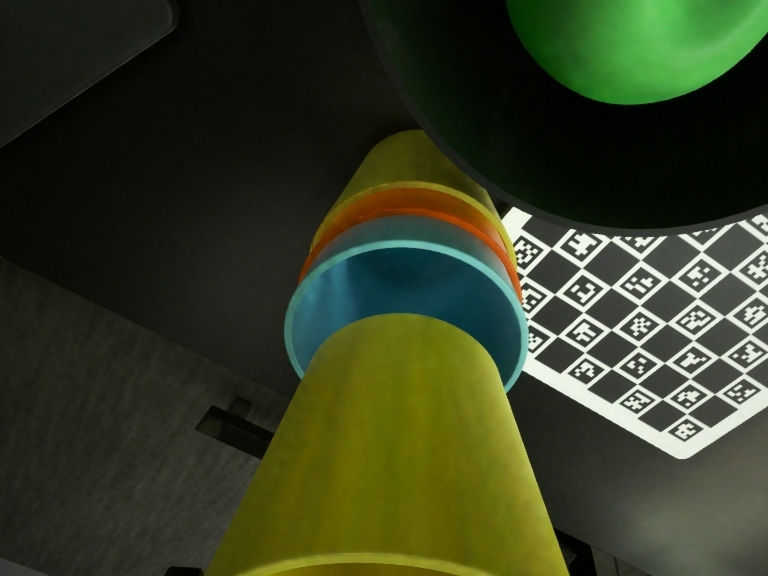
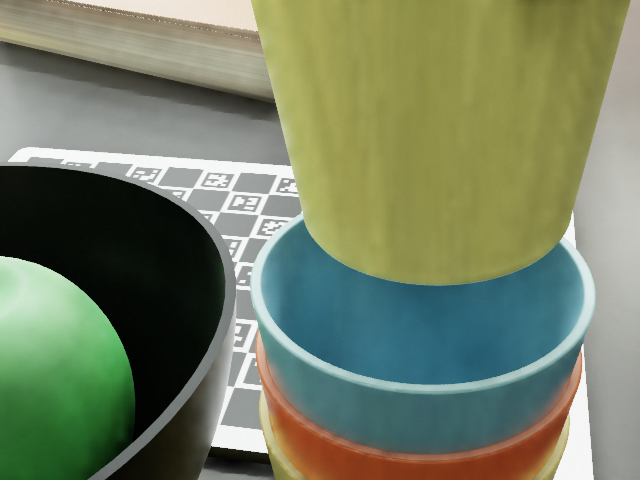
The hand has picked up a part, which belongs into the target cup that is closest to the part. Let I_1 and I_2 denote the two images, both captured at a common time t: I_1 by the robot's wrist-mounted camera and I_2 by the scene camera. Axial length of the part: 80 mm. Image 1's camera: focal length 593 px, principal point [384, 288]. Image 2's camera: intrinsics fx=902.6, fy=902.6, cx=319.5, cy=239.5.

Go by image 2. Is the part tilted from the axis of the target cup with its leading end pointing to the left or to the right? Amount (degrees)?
2° right

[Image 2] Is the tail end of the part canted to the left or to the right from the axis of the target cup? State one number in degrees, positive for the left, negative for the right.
2

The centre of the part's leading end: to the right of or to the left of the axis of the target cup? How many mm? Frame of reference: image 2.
2.6 mm right

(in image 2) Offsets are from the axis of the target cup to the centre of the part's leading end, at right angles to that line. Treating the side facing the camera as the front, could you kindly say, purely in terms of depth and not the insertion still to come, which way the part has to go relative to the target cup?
Toward the front
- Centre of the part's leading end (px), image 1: [403, 389]
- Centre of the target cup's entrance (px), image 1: [404, 346]
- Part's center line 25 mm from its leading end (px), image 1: [398, 453]
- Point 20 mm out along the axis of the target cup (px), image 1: [401, 390]
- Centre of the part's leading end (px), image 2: [434, 210]
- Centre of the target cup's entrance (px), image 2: [419, 273]
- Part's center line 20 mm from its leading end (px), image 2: [435, 129]
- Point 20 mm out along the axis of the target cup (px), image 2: [423, 199]
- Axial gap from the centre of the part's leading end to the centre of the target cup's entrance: 16.1 mm
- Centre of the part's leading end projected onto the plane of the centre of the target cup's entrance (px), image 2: [431, 269]
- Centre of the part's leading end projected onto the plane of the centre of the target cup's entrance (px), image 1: [405, 354]

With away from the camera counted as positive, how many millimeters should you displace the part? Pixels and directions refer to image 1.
-3.2 mm

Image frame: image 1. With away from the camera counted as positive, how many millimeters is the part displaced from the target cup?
3.2 mm

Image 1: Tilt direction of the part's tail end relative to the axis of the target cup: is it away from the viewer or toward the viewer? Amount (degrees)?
2° toward

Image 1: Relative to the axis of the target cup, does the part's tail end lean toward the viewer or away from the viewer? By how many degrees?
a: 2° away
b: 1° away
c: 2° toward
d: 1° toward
c

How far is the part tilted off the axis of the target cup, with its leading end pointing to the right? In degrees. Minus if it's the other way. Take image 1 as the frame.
0
